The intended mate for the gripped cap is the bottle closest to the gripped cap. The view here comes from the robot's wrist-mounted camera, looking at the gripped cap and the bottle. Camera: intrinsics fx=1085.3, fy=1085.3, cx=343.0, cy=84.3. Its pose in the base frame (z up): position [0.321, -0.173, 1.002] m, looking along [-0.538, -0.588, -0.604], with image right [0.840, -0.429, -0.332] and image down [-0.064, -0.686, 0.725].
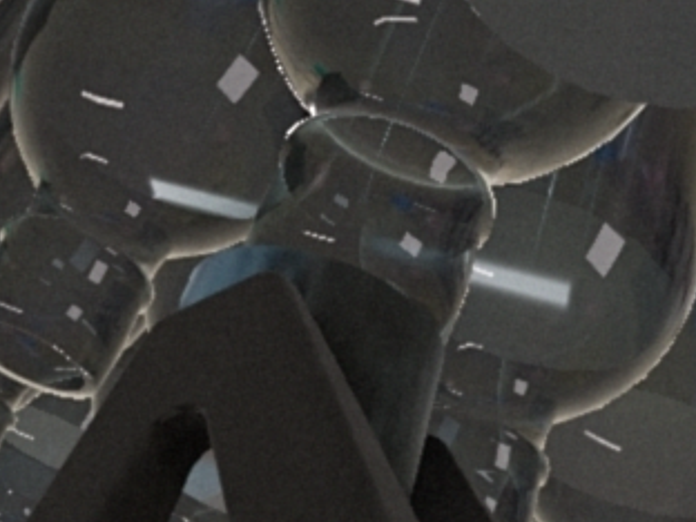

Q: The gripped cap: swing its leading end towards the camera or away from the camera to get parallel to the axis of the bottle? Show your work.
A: If it were straight, the gripped cap would be seen about 65° from end-on
It's seen about 62° from end-on
Its back end leans 65 - 62 = 3° towards the camera, so its leading end points away from the camera
So: towards

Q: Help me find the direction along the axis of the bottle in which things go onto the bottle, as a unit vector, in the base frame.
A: [0.00, 0.00, -1.00]

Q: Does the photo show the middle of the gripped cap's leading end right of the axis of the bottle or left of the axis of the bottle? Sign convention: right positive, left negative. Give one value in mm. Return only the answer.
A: -1.7

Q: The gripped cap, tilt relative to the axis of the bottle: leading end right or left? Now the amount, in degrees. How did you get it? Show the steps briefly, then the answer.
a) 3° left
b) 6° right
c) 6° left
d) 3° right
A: Leading end at (314, 325)
10 mm back along its center line: (285, 411)
If it were straight, that would be at (279, 411)
The difference has a component of 5.5 px right
At about 10.05 px/mm, that's 5.5 / 10.05 = 0.5 mm
Its back end leans asin(0.5 / 10) = 3° that way, so its leading end points left
So: a

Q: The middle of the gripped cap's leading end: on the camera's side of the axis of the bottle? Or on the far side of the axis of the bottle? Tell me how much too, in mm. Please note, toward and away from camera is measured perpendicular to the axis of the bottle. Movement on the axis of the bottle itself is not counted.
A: camera's side, 2.4 mm

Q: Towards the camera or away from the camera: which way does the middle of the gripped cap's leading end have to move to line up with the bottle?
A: away

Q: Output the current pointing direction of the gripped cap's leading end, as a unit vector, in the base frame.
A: [-0.07, 0.00, -1.00]

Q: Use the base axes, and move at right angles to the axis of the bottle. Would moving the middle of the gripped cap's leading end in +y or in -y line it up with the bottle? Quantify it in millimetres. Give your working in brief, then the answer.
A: Move right ≈ 1.7 mm, along [0.79, -0.61, 0.00]
Move away from the camera ≈ 2.4 mm, along [-0.61, -0.79, 0.00]
y: 1.7 × -0.61 + 2.4 × -0.79 = -2.9 mm
So: -y, 2.9 mm
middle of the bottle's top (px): (338, 308)
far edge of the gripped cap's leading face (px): (294, 379)
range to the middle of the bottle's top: 12.1 cm
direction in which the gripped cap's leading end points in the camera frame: [0.27, -0.72, 0.64]
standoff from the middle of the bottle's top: 4.0 mm
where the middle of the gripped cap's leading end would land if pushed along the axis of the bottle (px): (327, 293)
